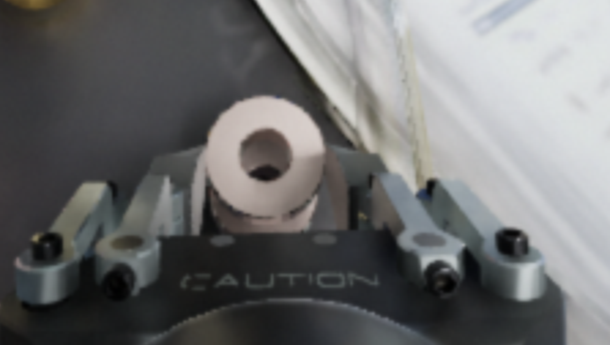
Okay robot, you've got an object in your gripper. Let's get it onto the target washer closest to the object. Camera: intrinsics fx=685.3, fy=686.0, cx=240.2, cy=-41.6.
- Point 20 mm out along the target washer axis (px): (265, 172)
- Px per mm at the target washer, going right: 2.8
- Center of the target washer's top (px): (263, 188)
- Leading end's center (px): (264, 163)
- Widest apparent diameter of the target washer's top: 113 px
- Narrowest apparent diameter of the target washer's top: 108 px
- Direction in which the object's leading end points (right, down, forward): [0.02, 0.49, 0.87]

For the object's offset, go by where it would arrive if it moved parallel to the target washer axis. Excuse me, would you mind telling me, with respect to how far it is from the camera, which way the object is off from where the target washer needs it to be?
Too far from the camera
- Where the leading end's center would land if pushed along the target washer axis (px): (263, 180)
